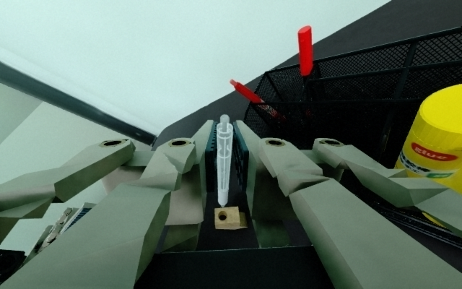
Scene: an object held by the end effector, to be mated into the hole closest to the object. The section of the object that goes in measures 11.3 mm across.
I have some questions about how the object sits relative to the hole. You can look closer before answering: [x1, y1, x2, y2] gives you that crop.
[190, 160, 290, 260]
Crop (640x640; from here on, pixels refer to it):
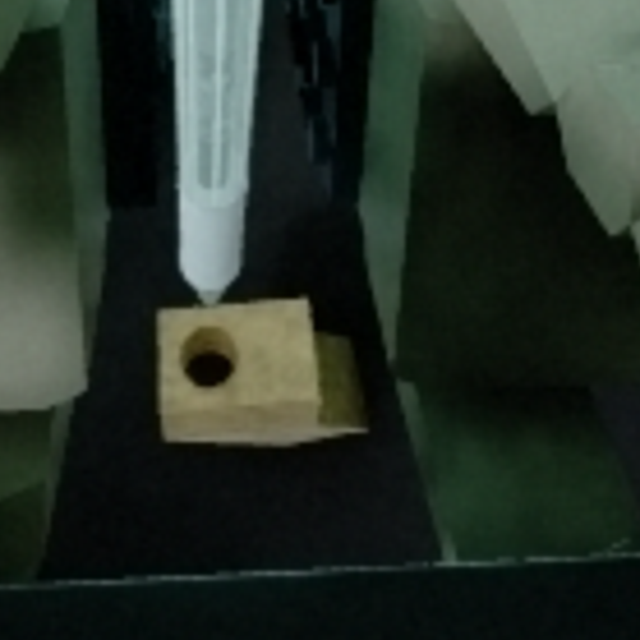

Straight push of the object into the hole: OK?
No. Shift the object 2 mm nearer to the camera. Then slide it straight in.
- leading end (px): [210, 294]
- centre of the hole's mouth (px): [208, 355]
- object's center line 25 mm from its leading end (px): [211, 247]

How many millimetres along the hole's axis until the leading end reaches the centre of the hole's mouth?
Unclear from this far: probably 14 to 38 mm. A closer look would settle it.
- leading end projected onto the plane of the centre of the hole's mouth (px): [211, 344]
